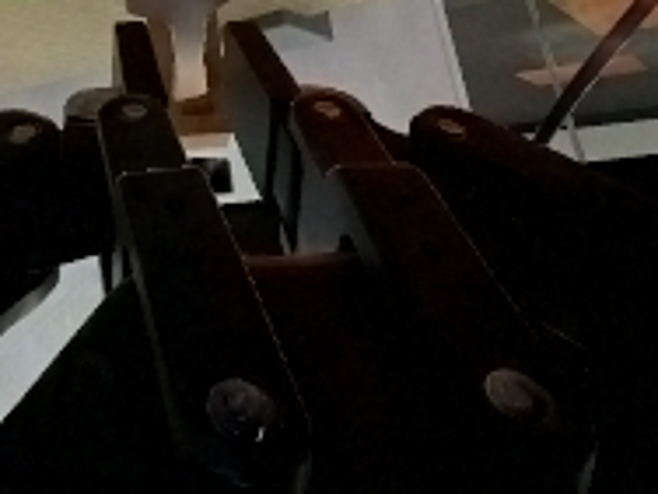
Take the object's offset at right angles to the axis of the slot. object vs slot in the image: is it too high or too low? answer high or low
high
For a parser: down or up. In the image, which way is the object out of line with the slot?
up
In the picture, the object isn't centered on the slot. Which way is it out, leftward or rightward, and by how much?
Leftward, 2 mm
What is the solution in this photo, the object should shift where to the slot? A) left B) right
B
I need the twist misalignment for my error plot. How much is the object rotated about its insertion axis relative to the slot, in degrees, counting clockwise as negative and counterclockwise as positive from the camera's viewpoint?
9°
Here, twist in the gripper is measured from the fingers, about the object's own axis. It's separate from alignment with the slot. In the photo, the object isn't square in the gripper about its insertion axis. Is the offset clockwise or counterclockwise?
Counterclockwise
